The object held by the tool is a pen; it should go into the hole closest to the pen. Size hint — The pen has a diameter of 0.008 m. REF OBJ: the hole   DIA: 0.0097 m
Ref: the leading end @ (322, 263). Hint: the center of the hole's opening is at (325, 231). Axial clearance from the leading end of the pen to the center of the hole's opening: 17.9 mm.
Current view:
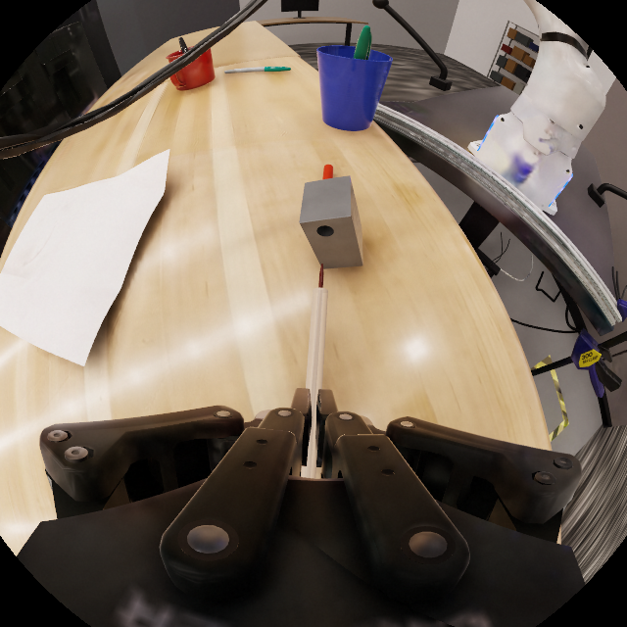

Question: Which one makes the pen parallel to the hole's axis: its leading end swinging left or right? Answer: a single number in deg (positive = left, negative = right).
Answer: 0
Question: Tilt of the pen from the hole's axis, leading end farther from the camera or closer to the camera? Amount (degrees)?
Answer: Closer, 5 degrees
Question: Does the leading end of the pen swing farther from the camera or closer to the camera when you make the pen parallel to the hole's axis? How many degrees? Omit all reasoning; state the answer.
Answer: Farther, 5 degrees
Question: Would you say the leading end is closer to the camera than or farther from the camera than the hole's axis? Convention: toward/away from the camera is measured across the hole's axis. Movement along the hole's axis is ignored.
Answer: Farther
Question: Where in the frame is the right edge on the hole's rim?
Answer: (333, 231)
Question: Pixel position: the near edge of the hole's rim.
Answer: (325, 225)
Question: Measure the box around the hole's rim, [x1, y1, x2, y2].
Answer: [316, 225, 333, 236]
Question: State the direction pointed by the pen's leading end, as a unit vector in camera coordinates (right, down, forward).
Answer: [0.07, -0.95, 0.30]
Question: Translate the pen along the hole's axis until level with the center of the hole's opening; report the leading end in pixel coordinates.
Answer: (323, 238)
